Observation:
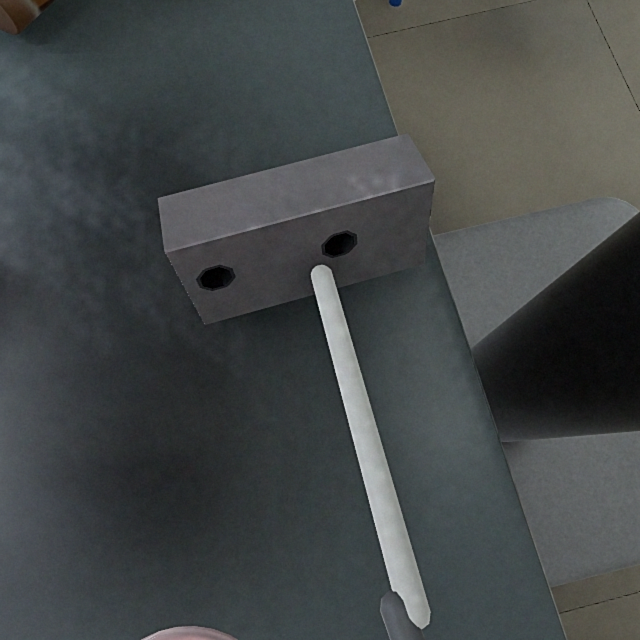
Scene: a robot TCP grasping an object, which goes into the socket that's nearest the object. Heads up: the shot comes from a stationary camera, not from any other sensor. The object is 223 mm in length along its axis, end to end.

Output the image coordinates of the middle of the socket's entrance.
(339, 244)
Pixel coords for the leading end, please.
(318, 268)
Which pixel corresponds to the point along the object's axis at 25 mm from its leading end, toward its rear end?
(344, 338)
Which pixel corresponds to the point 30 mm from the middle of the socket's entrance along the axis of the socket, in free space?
(373, 330)
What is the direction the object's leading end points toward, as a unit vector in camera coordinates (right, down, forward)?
[-0.27, -0.79, 0.55]
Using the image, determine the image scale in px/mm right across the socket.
3.5
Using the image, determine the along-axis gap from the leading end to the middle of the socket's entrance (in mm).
2.9
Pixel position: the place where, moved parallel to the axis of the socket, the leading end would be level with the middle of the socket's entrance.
(316, 260)
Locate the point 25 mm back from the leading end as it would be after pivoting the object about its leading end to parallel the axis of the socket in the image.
(343, 339)
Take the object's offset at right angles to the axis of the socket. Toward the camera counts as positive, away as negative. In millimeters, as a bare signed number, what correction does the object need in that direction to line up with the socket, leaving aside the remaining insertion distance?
2.9
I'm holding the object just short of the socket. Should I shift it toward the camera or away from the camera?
I should shift it toward the camera.
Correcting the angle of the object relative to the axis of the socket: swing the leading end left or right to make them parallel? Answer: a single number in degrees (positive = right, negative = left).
0.6
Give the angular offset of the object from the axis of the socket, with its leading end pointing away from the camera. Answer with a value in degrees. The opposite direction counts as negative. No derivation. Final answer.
0.6
